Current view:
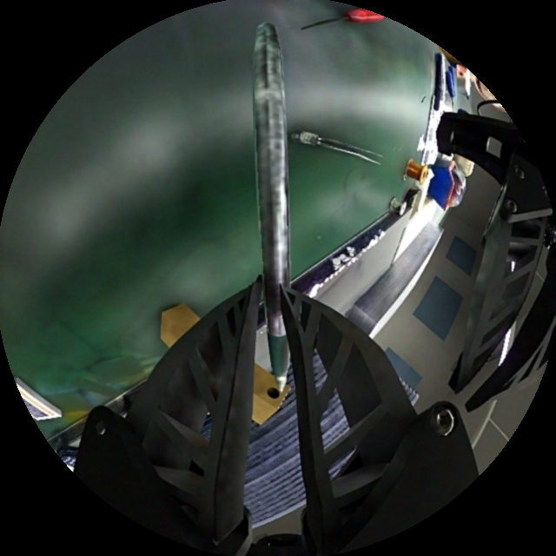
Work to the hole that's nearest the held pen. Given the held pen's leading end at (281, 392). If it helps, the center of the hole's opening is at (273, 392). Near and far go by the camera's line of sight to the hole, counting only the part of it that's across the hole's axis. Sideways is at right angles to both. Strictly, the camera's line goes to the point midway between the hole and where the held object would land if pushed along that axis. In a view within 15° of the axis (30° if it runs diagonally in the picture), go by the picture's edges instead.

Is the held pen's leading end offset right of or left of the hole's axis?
Right
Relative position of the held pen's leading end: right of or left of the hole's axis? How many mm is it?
Right, 4 mm
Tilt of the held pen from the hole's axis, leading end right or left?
Right
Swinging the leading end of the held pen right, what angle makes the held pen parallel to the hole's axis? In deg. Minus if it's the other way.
-21
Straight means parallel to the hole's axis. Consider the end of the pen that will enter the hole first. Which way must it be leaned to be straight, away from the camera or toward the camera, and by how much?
Toward the camera, 15°
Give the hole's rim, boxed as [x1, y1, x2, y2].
[267, 387, 279, 398]
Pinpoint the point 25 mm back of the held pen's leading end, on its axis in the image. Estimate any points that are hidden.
(280, 369)
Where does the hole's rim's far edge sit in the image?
(276, 389)
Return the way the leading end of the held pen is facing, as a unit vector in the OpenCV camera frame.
[0.04, 0.90, 0.43]
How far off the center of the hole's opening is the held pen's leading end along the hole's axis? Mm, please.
3 mm
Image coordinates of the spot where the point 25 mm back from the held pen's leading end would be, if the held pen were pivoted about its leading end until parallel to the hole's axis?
(300, 370)
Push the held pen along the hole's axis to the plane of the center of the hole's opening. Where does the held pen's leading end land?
(279, 394)
